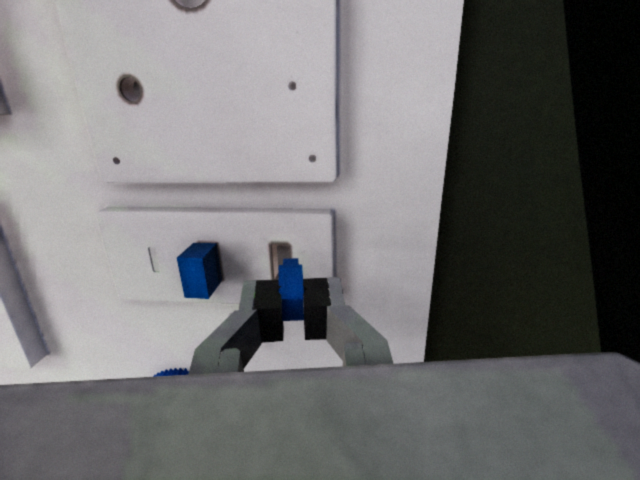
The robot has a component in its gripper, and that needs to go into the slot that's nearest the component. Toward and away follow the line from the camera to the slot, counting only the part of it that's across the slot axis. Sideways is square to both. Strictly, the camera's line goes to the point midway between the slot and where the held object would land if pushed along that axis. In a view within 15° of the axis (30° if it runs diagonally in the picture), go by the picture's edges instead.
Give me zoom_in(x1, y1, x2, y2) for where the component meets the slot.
zoom_in(220, 200, 350, 330)
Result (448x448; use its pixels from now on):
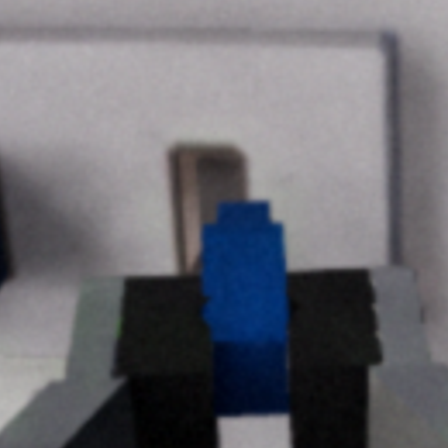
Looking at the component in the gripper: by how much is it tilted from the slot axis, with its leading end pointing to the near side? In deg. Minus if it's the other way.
-4
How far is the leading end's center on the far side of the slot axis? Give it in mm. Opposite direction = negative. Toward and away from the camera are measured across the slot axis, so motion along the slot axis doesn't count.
-7.9
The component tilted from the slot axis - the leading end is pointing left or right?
left
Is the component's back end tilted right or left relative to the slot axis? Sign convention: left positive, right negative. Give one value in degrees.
-9
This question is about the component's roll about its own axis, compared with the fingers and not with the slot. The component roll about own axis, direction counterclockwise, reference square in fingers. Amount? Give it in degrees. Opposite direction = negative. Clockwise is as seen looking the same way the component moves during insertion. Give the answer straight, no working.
1
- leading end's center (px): (247, 265)
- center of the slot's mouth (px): (210, 218)
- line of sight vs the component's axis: 28°
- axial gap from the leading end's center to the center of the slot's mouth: 21.7 mm
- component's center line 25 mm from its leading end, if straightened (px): (207, 378)
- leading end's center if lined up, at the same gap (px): (175, 295)
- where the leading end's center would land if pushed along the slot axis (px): (274, 191)
